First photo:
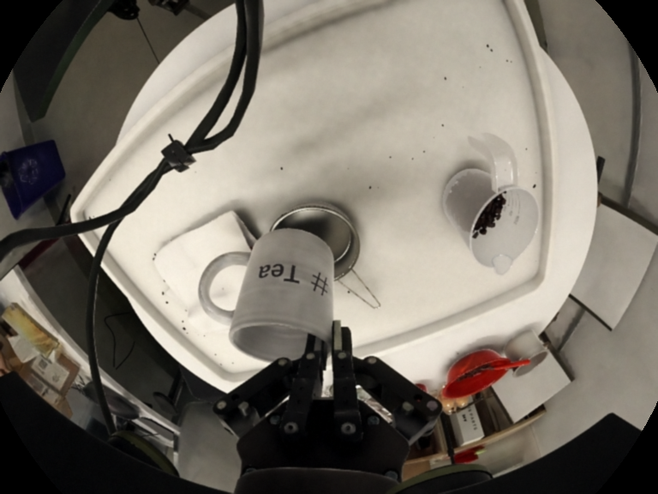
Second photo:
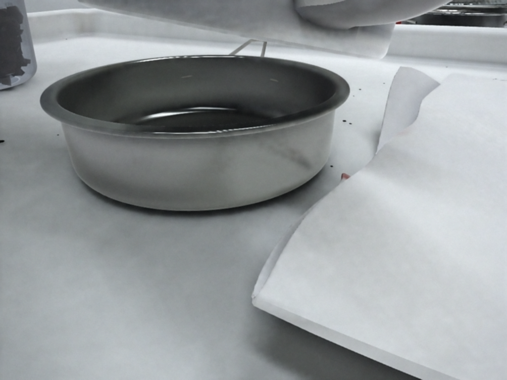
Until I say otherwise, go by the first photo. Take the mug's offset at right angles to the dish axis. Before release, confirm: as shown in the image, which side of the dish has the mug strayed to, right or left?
Left

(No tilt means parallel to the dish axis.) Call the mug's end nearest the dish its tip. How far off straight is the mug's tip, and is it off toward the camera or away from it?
12°, toward the camera

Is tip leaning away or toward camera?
toward

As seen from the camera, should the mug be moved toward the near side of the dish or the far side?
near

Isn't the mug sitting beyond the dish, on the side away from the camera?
Yes

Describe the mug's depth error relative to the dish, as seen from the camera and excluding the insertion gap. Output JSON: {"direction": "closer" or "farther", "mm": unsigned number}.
{"direction": "farther", "mm": 4.0}
